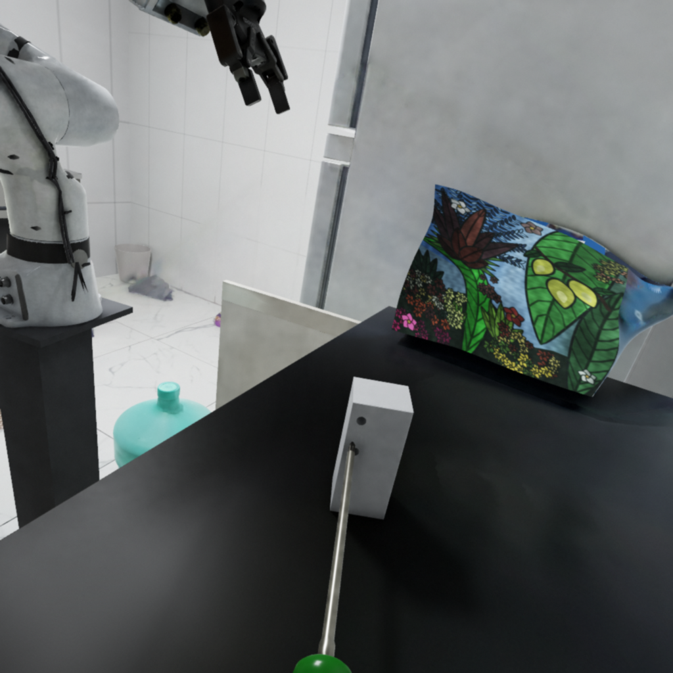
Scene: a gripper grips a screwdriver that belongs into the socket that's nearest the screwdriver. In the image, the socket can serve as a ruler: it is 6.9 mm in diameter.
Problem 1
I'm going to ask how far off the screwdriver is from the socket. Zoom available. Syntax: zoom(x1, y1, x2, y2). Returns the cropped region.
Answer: zoom(300, 380, 400, 480)
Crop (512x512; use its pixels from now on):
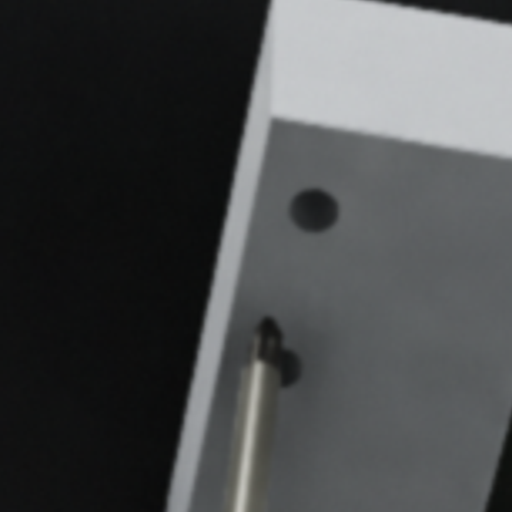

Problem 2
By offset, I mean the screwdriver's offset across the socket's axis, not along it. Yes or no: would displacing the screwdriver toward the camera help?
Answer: No

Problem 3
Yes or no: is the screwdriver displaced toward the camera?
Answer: Yes

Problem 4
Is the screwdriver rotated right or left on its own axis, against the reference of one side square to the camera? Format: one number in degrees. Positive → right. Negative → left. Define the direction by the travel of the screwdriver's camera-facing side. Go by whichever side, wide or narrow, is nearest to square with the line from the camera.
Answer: 10

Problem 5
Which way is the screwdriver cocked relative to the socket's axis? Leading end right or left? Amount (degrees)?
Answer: Right, 4°

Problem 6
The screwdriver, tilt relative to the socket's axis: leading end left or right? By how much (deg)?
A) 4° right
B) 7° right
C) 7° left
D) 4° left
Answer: A
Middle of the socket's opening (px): [278, 367]
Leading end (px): [268, 319]
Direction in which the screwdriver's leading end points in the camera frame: [0.11, -0.38, 0.92]
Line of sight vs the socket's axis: 38°
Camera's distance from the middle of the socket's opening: 32.7 cm
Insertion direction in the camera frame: [0.05, -0.39, 0.92]
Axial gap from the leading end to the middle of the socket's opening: 1.0 mm
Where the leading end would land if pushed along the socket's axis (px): [268, 315]
